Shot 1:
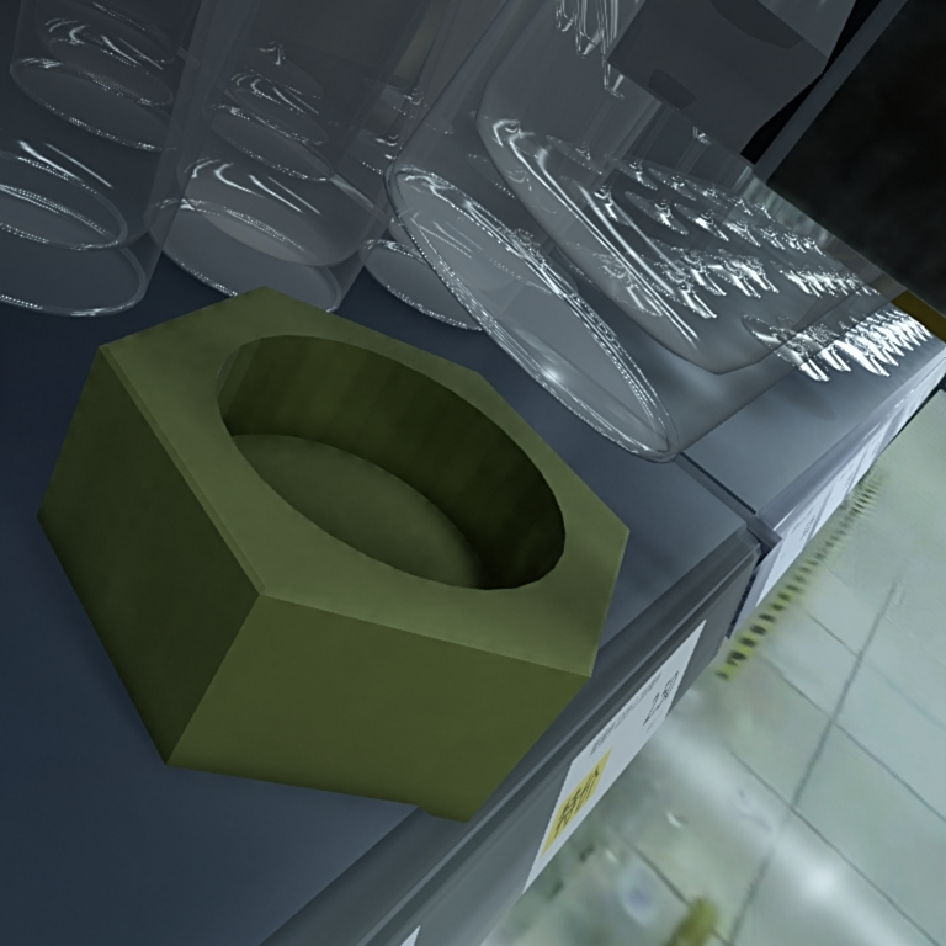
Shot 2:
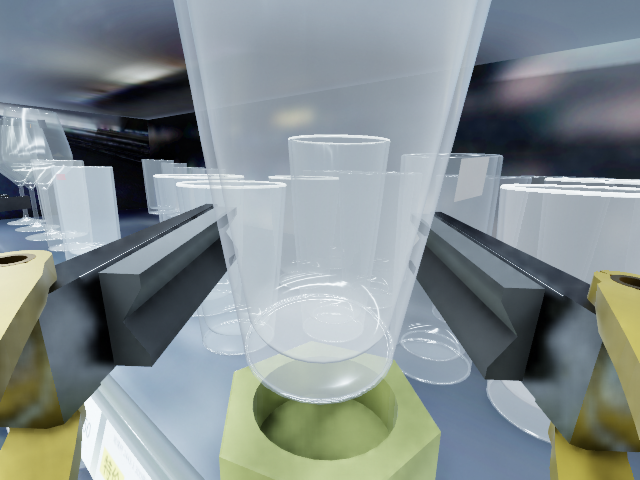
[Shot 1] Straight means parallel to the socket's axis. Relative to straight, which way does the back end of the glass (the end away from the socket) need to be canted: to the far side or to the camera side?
Camera side

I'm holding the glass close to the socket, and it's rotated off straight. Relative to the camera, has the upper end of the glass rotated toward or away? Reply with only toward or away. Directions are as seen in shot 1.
away

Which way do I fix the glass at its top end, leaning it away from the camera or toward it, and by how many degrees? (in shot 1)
Toward the camera, 4°

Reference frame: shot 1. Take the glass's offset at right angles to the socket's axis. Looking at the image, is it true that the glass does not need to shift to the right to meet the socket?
Yes

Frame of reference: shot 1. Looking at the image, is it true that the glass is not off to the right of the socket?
No

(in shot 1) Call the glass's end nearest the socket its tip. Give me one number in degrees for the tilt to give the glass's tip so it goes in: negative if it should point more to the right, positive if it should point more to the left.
-13°

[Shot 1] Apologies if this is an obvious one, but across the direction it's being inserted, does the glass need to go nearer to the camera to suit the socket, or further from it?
further

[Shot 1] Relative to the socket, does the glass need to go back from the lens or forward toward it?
Back from the lens, 1.6 mm.

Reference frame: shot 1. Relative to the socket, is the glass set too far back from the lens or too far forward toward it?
Too far forward toward the lens, 1.6 mm.
